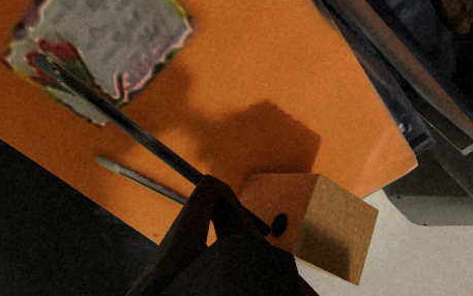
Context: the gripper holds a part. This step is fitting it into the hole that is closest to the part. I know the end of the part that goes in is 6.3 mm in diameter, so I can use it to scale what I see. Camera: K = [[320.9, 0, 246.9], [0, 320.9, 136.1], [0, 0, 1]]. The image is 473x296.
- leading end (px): (268, 233)
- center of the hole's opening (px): (279, 225)
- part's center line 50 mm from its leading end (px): (189, 172)
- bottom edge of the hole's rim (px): (274, 236)
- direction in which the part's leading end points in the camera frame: [0.77, 0.62, 0.15]
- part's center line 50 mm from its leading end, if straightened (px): (182, 190)
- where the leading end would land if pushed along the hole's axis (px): (276, 236)
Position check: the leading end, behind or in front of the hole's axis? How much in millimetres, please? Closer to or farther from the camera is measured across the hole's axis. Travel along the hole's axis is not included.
in front, 1.6 mm
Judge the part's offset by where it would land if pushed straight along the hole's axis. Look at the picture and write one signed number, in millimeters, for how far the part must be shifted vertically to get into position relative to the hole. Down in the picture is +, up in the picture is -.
-5.8 mm
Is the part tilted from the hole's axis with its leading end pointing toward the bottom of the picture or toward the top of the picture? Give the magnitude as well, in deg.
down, 10.0 deg
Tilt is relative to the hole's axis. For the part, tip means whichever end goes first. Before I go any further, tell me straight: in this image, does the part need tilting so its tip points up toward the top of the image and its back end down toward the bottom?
Yes
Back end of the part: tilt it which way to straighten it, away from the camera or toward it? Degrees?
Toward the camera, 11.5°
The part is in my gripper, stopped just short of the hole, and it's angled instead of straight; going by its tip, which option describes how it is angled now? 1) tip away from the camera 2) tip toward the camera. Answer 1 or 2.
2
